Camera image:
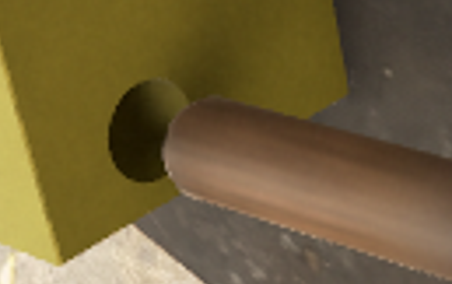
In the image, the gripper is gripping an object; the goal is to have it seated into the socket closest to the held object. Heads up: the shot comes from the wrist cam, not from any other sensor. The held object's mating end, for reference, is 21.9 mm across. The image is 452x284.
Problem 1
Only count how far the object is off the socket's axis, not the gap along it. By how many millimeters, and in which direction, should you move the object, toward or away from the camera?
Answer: 5.4 mm toward the camera
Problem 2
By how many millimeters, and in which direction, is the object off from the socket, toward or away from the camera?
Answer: 5.4 mm away from the camera
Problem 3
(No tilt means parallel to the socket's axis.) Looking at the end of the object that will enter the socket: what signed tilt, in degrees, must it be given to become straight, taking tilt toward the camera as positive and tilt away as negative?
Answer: -5°
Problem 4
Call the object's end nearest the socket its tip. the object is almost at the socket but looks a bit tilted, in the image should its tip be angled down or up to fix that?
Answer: its tip should be angled down.
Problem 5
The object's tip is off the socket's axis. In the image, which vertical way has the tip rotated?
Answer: Up
